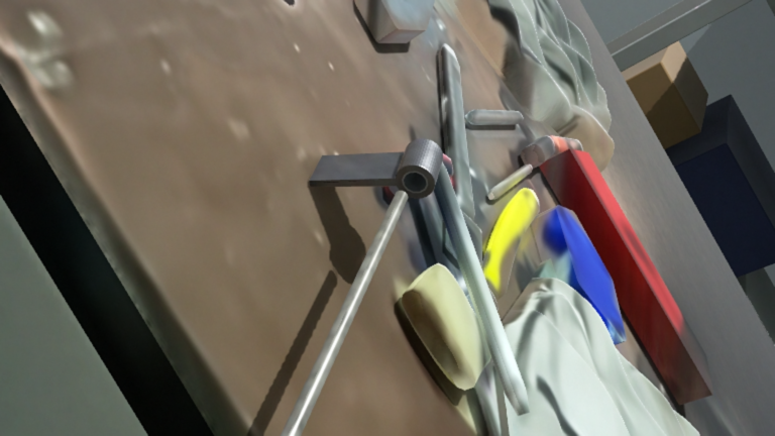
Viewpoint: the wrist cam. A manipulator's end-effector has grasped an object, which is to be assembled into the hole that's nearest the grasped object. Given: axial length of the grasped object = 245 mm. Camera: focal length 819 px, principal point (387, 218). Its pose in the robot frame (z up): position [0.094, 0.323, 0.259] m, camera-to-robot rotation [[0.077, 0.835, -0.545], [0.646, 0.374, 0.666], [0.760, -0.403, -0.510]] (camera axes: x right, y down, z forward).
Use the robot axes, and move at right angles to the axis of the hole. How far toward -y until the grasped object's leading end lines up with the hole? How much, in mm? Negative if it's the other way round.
-1.1
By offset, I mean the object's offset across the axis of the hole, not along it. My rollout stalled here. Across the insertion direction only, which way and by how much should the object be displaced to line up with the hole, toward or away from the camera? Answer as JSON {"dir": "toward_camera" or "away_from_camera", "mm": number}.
{"dir": "toward_camera", "mm": 2.1}
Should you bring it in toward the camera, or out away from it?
In toward the camera
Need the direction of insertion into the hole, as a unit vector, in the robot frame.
[-0.90, 0.44, 0.00]
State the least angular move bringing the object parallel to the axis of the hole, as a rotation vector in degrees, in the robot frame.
[-1, -2, 3]
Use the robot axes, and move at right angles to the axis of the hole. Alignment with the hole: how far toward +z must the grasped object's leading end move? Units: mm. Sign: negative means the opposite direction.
3.5
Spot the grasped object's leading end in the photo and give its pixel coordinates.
(401, 196)
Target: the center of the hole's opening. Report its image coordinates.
(414, 182)
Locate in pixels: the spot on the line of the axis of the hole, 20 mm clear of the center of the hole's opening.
(404, 212)
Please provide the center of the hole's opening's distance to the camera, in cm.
31.7 cm
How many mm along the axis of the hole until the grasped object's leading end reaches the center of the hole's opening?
8.5 mm
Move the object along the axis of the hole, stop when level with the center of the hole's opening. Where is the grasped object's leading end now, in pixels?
(405, 183)
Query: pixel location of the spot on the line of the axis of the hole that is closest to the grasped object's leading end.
(410, 194)
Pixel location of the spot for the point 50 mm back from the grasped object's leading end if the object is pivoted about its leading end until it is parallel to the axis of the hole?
(371, 281)
